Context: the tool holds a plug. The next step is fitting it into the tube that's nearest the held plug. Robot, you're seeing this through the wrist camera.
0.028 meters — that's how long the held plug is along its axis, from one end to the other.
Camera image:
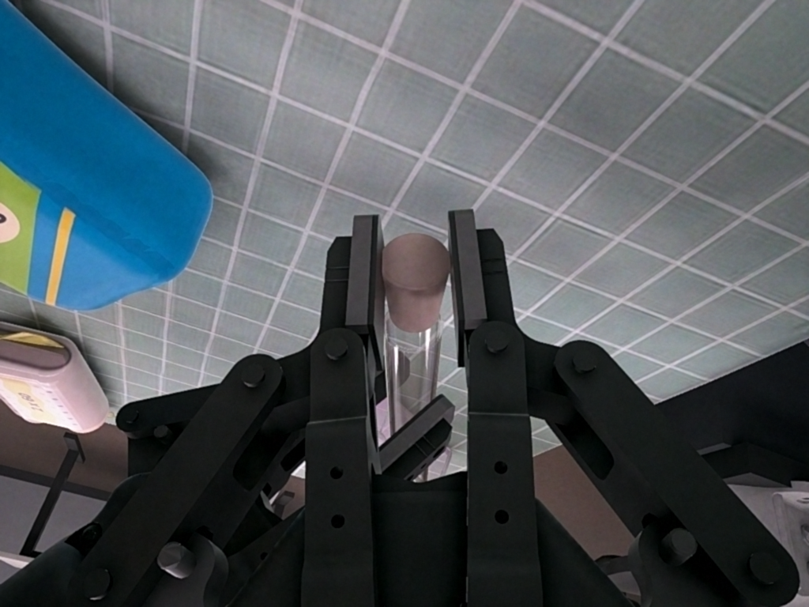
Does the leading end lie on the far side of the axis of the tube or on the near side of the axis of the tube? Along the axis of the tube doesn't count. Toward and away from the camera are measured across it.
Far side

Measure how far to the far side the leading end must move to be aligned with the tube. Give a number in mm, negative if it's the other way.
-2.8

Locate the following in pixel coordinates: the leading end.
(414, 312)

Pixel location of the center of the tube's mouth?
(412, 324)

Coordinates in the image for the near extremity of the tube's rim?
(412, 348)

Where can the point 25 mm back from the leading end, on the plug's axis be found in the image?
(415, 265)

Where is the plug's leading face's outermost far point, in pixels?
(414, 291)

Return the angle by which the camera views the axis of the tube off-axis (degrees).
29.5°

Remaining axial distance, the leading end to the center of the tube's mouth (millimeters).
2.5 mm

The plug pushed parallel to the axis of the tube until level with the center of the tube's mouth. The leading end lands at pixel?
(413, 316)

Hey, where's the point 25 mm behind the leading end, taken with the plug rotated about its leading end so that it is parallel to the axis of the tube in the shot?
(414, 266)
